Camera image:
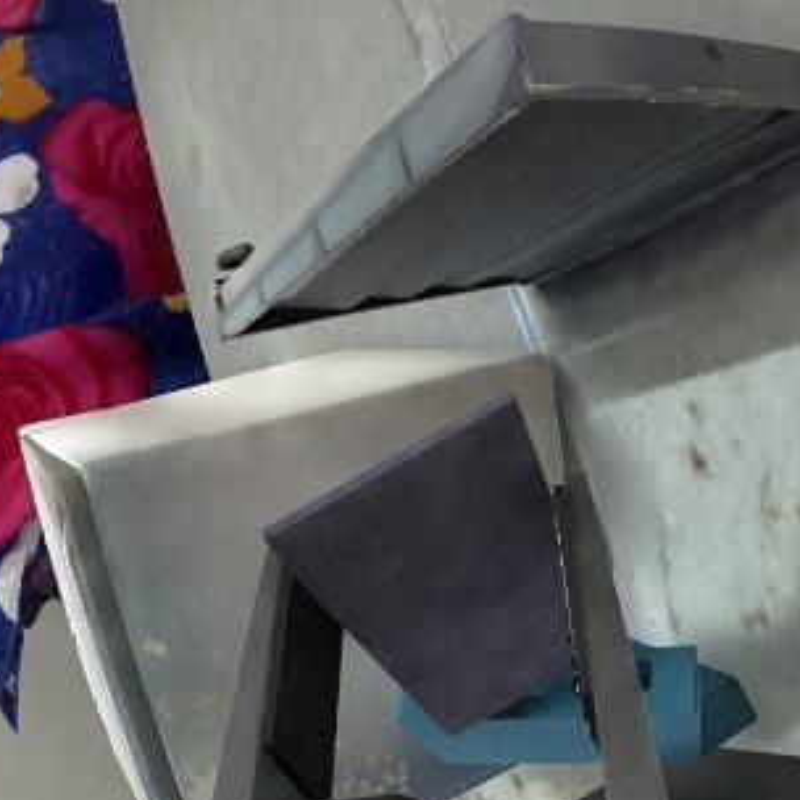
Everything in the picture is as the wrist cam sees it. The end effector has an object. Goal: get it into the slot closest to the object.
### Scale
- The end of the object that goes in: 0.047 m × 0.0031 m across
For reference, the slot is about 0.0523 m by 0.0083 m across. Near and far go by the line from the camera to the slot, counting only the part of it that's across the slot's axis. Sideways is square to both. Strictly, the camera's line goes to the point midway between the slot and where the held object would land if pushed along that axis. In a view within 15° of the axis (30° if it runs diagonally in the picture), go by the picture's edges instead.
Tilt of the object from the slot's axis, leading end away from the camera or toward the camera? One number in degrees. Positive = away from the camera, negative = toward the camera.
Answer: -1

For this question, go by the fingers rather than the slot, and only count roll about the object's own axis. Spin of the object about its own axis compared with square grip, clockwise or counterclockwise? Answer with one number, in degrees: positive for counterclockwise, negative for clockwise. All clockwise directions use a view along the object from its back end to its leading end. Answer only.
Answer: 21

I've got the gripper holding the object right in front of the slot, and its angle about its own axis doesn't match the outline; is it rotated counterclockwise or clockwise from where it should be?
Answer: It's rotated 30° counterclockwise from where it should be.

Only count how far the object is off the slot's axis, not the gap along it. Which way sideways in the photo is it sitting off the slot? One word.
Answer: left

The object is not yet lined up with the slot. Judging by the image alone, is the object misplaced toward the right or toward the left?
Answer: Toward the left

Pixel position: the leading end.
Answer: (525, 692)

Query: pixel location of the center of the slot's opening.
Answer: (553, 679)

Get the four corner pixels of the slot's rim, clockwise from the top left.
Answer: (459, 666), (651, 660), (651, 690), (456, 695)

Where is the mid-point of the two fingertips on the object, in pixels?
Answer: (440, 554)

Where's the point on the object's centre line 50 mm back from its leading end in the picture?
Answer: (477, 614)

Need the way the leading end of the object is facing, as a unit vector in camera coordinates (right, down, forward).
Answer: [0.26, 0.52, 0.81]

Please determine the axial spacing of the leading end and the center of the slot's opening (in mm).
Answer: 1.6 mm

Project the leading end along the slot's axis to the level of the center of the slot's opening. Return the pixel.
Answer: (526, 694)

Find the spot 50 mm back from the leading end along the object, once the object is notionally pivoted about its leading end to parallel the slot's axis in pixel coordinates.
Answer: (478, 617)
